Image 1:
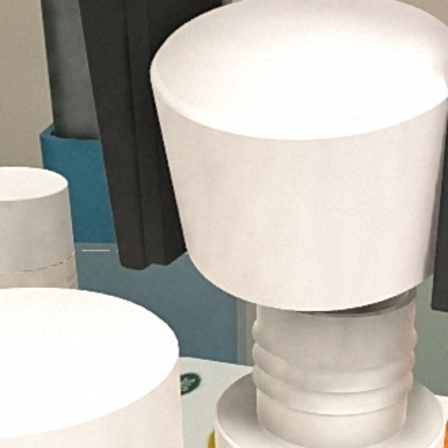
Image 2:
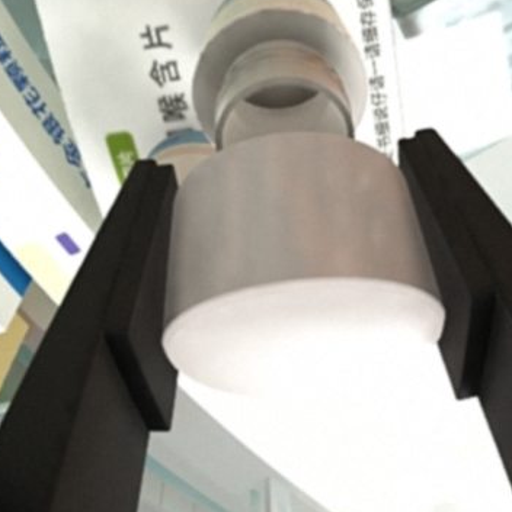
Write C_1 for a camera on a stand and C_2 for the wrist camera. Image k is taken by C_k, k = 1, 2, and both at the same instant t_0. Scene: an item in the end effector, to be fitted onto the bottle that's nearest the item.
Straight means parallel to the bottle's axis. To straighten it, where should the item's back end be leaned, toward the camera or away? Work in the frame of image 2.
It should be leaned toward the camera.
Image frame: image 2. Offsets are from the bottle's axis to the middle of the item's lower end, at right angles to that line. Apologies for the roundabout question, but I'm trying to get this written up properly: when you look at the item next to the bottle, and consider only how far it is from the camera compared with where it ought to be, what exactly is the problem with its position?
It's too far from the camera
